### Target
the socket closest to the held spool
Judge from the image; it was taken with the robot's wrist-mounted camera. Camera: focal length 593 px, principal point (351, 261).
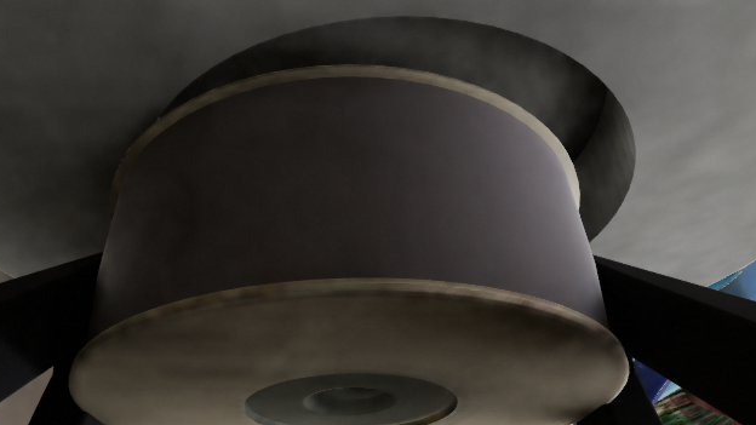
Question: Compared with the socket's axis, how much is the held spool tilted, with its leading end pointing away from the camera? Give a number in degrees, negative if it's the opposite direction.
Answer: 1
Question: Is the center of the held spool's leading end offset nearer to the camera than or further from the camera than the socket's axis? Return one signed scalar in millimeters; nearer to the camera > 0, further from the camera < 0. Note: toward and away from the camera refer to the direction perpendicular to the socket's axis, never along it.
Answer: -3
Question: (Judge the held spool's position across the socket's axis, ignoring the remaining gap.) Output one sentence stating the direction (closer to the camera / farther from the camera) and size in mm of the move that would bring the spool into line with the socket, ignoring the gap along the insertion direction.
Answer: Move it 3 mm closer to the camera.
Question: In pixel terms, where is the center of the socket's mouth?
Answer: (384, 215)
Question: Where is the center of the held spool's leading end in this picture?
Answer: (346, 240)
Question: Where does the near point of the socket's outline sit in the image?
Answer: (388, 16)
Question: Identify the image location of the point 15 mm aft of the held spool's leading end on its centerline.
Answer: (348, 329)
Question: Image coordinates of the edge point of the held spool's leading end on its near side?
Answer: (331, 64)
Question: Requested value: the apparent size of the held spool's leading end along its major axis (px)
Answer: 468
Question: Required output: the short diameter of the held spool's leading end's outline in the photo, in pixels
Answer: 264
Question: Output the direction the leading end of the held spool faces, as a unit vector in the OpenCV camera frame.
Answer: [-0.03, -0.86, 0.51]
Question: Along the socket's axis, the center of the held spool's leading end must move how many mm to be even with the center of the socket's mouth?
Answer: 2 mm
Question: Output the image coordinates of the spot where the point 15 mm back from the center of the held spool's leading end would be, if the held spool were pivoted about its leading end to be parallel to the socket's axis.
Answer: (347, 329)
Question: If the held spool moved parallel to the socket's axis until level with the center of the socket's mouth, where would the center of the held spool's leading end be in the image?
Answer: (346, 229)
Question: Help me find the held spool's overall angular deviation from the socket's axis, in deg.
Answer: 1
